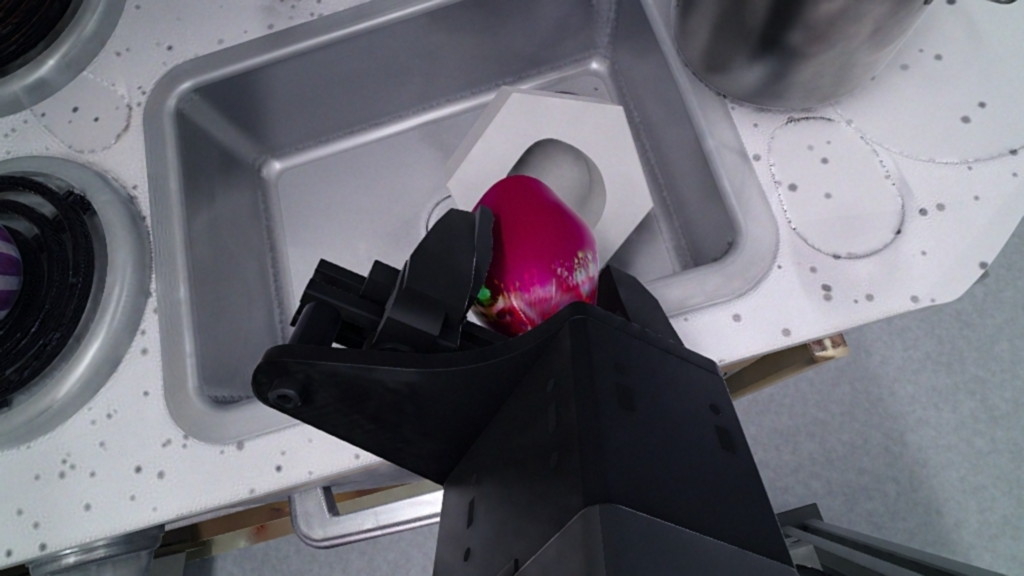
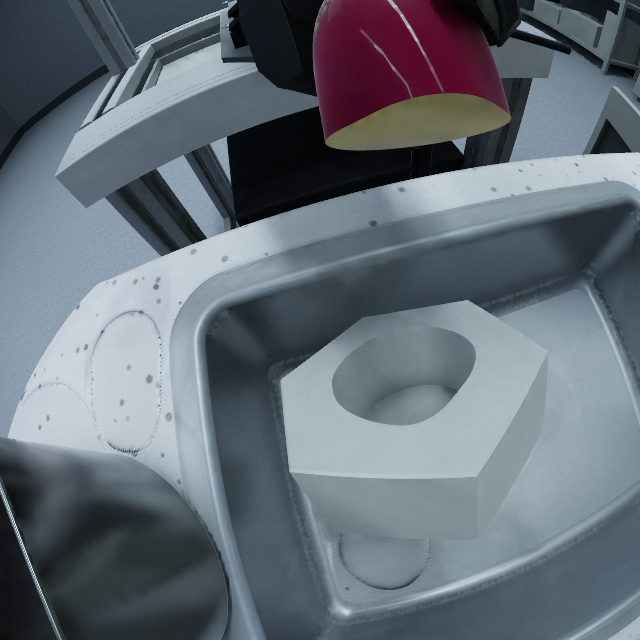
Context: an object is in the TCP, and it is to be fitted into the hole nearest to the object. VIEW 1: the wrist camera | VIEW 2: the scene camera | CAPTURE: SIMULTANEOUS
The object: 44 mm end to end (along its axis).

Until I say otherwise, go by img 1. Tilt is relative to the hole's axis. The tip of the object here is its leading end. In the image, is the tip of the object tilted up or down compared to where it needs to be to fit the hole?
up

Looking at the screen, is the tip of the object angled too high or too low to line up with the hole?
Too high

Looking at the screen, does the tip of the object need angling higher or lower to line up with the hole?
Lower

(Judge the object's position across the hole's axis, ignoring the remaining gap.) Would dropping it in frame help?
Yes

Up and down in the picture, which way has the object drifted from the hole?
Up

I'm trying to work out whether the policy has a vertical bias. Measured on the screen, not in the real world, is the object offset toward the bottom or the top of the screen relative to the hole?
Top

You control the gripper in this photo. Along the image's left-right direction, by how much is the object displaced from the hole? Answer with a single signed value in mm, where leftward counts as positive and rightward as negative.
+20.7 mm

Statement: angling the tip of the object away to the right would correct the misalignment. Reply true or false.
false
